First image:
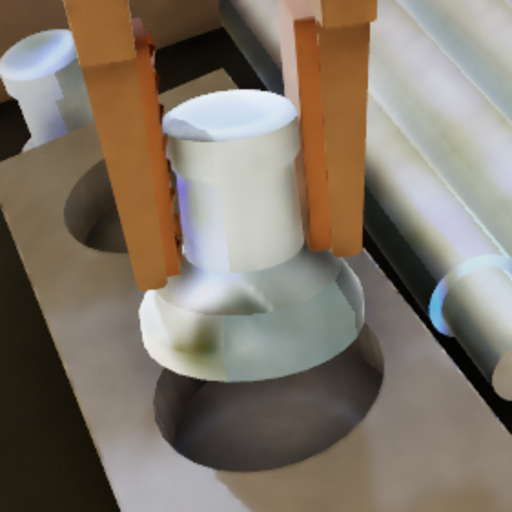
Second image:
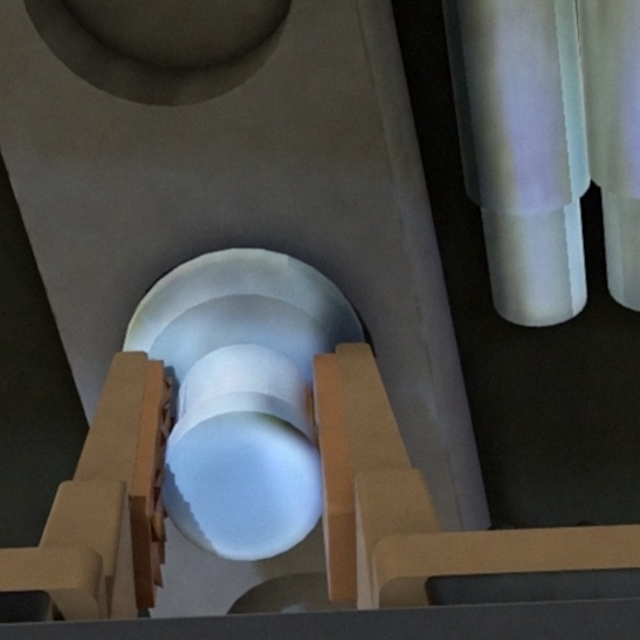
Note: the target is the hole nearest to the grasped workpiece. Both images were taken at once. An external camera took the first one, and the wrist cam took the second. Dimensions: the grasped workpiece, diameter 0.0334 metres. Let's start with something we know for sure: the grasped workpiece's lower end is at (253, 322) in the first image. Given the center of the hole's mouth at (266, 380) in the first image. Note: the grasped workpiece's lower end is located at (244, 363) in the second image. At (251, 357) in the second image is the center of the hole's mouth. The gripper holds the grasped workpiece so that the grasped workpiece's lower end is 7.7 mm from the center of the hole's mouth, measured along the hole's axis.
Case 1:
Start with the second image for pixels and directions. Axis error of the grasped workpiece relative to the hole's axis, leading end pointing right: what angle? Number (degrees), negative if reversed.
-7
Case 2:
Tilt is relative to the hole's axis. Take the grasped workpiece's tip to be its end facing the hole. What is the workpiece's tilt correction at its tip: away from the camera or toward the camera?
The tip needs 14° toward the camera.
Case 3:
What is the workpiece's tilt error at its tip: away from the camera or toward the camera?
The tip is off by 14° away from the camera.
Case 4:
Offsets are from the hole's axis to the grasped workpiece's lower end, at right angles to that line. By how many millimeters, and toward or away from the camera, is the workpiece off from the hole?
4.8 mm toward the camera.
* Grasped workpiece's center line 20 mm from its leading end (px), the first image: (238, 201)
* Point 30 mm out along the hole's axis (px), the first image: (216, 230)
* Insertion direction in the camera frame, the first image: [0.25, 0.72, 0.64]
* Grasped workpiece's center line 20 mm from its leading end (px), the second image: (244, 433)
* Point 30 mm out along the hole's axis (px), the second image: (211, 502)
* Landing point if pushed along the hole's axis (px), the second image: (254, 330)
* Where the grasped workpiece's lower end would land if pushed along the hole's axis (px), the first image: (265, 358)
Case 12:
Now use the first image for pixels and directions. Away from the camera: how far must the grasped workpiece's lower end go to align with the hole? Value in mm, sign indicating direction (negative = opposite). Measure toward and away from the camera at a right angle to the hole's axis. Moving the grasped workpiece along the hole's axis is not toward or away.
-4.8
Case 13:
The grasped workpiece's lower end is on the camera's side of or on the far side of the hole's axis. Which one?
Far side
